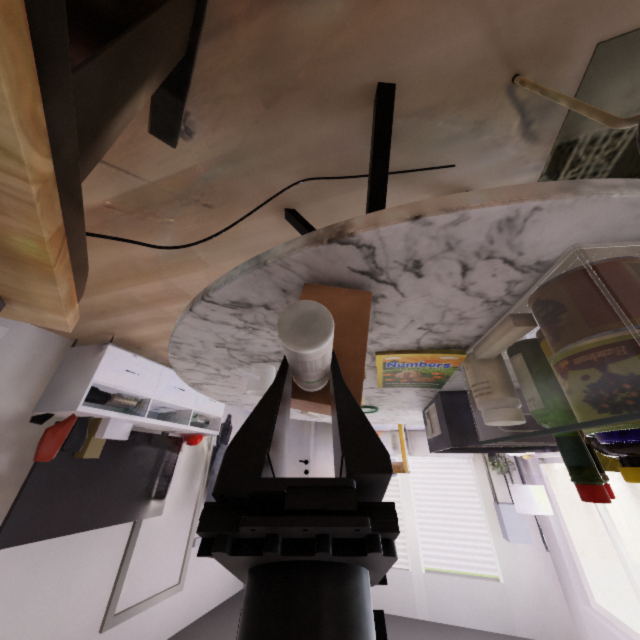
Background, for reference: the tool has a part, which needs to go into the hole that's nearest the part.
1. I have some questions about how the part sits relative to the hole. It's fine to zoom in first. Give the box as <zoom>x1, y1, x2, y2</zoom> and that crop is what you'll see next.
<zoom>250, 290, 380, 420</zoom>
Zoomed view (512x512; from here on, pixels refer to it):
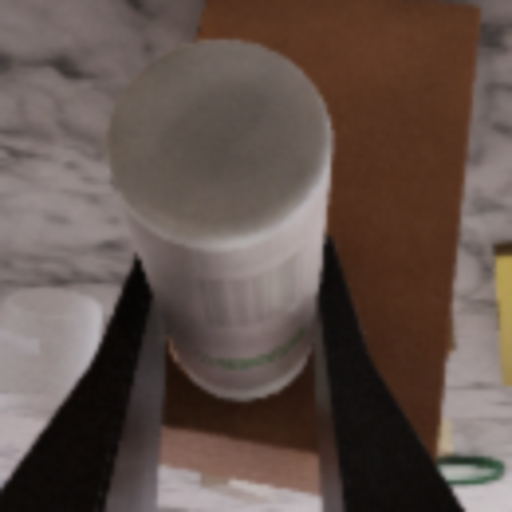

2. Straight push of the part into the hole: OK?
No. Shift the part 2.8 mm farther from the camera. Then slide it straight in.
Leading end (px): (243, 327)
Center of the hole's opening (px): (242, 324)
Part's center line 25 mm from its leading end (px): (238, 284)
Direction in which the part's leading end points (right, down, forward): [0.01, 0.49, 0.87]
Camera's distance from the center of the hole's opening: 20.2 cm
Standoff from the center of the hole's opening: 6.2 mm
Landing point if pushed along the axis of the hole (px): (245, 337)
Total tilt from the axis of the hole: 1.8°
